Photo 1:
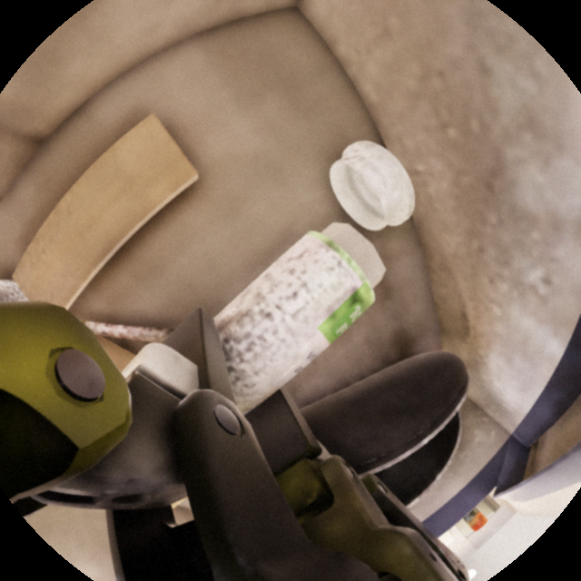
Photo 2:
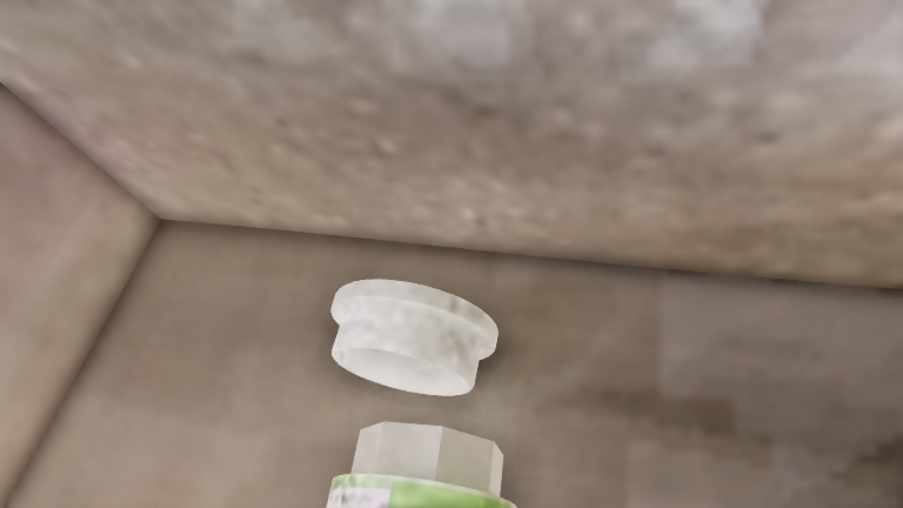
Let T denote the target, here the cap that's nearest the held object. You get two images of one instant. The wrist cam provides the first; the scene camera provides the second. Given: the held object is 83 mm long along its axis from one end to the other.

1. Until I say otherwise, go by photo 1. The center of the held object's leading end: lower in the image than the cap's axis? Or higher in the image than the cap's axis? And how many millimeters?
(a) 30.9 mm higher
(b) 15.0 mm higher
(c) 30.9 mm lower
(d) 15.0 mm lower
d
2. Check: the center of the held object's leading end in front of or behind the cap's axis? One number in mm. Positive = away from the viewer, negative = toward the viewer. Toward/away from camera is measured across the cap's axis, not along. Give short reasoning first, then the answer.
Photo 1: leading end at (358, 251), cap at (356, 197)
Photo 2: leading end at (432, 442), cap at (402, 372)
Let g be the gap along the axis, d the offset away from photo 1's camera, and s the offset downward in photo 1
s ≈ 15.0 mm
In photo 1 it looks 8.9 mm out along the axis: 0.88 g + 0.47 d - 0.05 s = 8.9
In photo 2 it looks 7.6 mm across the axis (right is positive): 0.69 d + 0.73 s = 7.6
Solving: g = 13.6 mm, d = -4.9 mm
Final answer: -4.9
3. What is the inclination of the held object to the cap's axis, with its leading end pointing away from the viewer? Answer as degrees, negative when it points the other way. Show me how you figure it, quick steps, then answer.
Leading end at (358, 251)
50 mm back along its center line: (238, 358)
If it were straight, that would be at (228, 347)
The difference has a component of 0.7 px toward the viewer
At about 1.02 px/mm, that's 0.7 / 1.02 = 0.7 mm
Its rear end leans asin(0.7 / 50) = 1° that way, so its leading end points away from the viewer
Final answer: 1
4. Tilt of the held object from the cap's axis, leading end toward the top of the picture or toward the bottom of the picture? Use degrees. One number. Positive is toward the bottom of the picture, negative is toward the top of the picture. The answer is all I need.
-5
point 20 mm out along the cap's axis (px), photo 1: (311, 227)
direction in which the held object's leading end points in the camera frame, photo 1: [0.75, -0.66, 0.05]
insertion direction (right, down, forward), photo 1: [0.80, -0.59, 0.05]
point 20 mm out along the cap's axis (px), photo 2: (375, 479)
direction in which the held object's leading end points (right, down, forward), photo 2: [0.14, -0.85, 0.50]
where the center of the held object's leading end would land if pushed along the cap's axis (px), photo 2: (449, 364)
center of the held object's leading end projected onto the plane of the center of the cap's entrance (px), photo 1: (387, 229)
